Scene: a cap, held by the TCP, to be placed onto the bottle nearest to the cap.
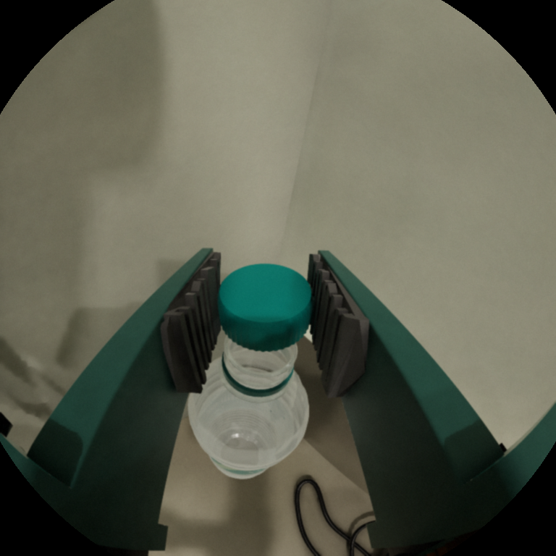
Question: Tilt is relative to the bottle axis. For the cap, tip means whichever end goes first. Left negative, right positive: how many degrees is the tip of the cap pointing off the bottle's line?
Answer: 7°
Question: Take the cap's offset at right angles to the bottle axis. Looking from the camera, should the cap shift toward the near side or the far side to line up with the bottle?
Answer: Near side
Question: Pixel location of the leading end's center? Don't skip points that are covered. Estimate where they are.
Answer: (265, 314)
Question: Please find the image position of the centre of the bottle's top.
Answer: (261, 344)
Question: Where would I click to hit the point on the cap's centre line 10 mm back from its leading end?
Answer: (265, 293)
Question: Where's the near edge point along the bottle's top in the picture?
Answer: (255, 376)
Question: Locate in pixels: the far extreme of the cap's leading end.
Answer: (270, 286)
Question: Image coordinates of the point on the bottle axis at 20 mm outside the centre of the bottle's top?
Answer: (269, 305)
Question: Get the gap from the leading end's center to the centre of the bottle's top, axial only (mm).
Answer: 11
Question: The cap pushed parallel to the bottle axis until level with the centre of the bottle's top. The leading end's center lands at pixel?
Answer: (261, 334)
